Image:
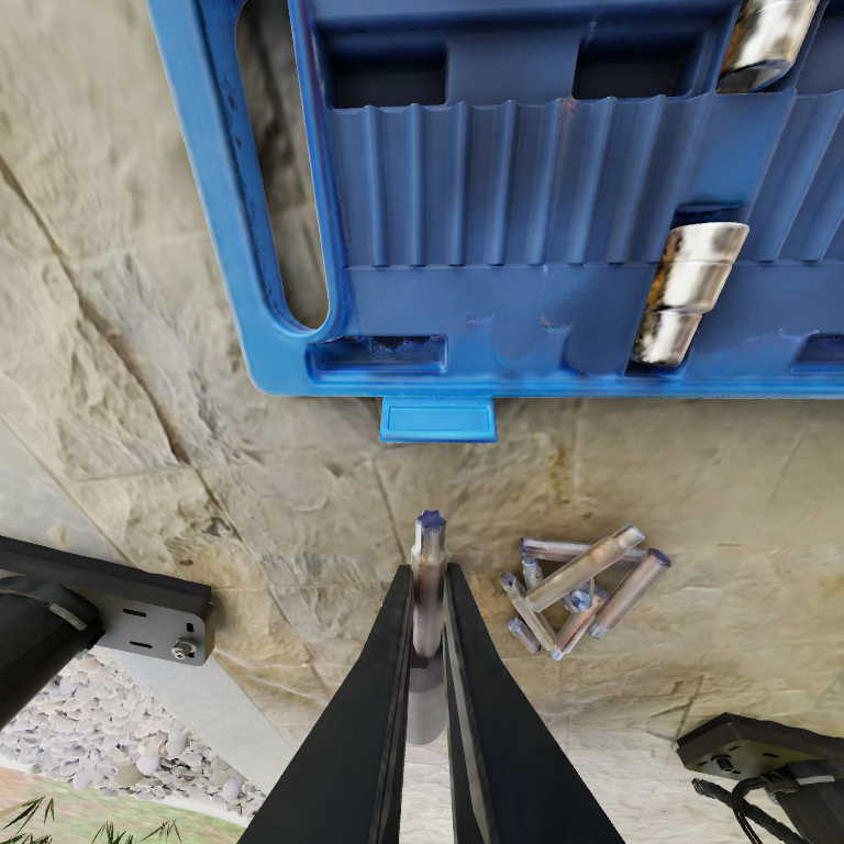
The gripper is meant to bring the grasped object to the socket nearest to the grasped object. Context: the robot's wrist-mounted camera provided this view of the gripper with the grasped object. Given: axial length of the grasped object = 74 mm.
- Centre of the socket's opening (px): (418, 649)
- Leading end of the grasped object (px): (426, 643)
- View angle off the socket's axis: 26°
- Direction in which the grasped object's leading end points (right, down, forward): [-0.01, 0.86, 0.51]
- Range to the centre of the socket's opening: 14.4 cm
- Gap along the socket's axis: 0.8 mm
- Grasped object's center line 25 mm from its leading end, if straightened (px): (426, 604)
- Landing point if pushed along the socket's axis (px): (426, 644)
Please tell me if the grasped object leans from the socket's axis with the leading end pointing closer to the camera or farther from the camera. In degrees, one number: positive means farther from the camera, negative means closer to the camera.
6
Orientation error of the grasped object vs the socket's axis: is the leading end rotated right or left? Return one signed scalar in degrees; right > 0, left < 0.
-1
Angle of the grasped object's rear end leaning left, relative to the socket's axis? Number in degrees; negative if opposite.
-1
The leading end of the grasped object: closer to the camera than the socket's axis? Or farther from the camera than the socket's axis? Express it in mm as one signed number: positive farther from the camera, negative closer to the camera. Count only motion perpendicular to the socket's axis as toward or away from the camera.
1.6
